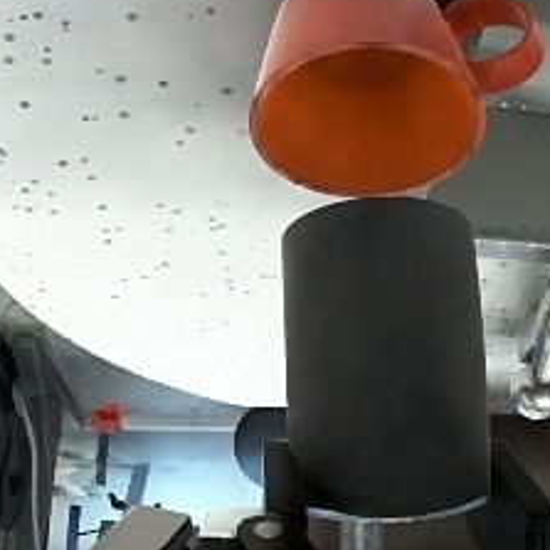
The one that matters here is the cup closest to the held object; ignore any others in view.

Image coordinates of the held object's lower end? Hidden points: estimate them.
[377, 236]

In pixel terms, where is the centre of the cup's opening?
[368, 129]

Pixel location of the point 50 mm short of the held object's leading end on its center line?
[390, 460]

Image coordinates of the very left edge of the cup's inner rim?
[258, 137]

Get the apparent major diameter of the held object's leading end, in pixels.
193 px

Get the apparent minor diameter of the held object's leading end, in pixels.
75 px

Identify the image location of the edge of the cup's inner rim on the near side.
[360, 48]

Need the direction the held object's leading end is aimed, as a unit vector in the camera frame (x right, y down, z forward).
[-0.02, -0.99, 0.15]

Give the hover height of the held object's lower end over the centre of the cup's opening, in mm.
31.9 mm

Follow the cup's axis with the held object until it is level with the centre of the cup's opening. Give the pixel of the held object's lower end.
[369, 131]

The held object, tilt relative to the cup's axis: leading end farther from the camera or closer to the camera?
closer

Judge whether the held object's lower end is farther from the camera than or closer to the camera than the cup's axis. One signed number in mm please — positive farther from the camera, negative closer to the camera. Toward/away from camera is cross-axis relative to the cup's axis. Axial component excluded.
0.7
